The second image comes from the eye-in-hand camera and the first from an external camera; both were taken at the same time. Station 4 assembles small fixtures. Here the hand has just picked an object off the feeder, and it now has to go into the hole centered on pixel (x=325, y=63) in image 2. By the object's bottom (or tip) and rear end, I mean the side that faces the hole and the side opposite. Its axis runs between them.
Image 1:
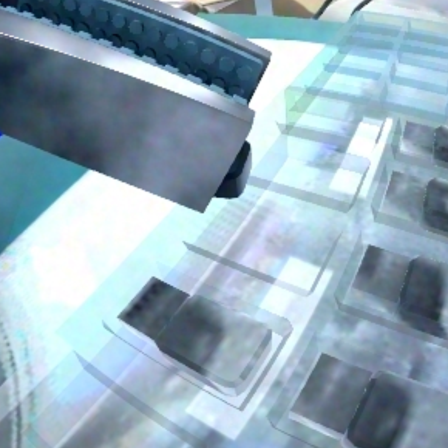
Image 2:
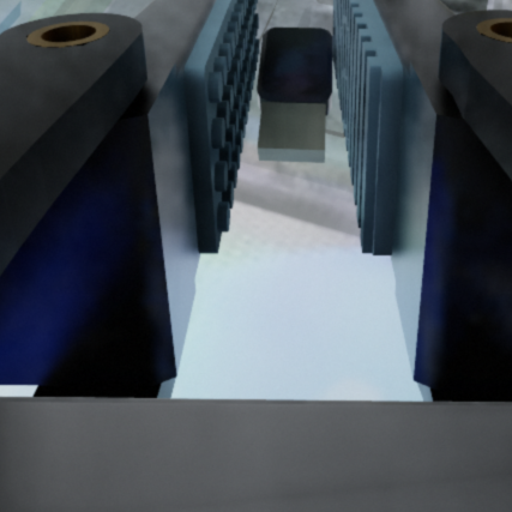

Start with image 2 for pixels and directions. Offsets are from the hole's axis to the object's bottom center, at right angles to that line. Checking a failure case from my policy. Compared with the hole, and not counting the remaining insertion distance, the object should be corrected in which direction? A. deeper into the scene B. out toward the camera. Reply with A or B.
A

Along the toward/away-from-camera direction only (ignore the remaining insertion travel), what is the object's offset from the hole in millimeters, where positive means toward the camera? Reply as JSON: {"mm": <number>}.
{"mm": 17.8}

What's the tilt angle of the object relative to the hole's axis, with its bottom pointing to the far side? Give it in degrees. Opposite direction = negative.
-1

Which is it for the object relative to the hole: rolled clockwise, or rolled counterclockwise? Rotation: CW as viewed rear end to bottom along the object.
Counterclockwise

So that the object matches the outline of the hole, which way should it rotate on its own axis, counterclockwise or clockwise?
Clockwise

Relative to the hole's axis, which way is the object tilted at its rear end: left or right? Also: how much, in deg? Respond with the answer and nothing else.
0°
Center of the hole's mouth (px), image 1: (260, 232)
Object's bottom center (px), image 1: (188, 175)
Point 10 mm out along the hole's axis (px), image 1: (258, 200)
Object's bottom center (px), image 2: (295, 101)
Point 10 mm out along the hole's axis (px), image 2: (326, 34)
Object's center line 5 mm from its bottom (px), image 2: (294, 86)
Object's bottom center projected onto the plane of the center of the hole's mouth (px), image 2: (296, 128)
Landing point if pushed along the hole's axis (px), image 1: (195, 206)
